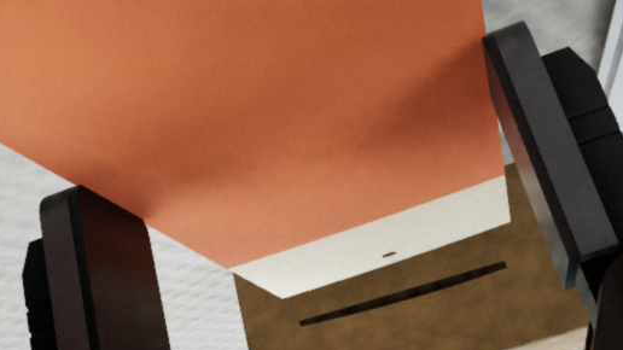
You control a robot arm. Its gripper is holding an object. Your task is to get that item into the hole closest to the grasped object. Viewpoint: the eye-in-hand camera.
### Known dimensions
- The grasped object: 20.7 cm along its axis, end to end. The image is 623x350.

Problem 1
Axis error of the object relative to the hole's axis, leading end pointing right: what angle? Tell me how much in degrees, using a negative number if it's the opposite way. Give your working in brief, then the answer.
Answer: Leading end at x=394, y=261
50 mm back along its center line: x=350, y=206
If it were straight, that would be at x=376, y=186
The difference has a component of 30.0 px left
At about 4.65 px/mm, that's 30.0 / 4.65 = 6.5 mm
Its rear end leans asin(6.5 / 50) = 7° that way, so its leading end points right
Answer: 7
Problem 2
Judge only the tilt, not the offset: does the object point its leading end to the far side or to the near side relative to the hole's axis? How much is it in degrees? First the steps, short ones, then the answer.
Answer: Leading end at x=394, y=261
50 mm back along its center line: x=350, y=206
If it were straight, that would be at x=376, y=186
The difference has a component of 11.5 px to the near side
At about 4.22 px/mm, that's 11.5 / 4.22 = 2.7 mm
Its rear end leans asin(2.7 / 50) = 3° that way, so its leading end points to the far side
Answer: Far side, 3°
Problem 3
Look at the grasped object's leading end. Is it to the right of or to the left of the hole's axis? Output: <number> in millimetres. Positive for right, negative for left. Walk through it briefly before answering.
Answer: Leading end at x=394, y=261, hole at x=403, y=295
Gap along the axis ≈ 36.0 mm
Pushed straight in, it lands at x=403, y=296
Its miss has a component of 0.4 px left
Scale that way ≈ 3.07 px/mm
Offset = 0.4 / 3.07 = 0.1 mm
Answer: -0.1
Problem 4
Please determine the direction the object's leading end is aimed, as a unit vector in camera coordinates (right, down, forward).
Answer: [0.21, 0.29, 0.93]
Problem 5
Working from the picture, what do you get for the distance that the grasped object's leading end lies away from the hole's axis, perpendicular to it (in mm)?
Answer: 0.3 mm
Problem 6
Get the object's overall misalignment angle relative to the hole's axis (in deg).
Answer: 8°
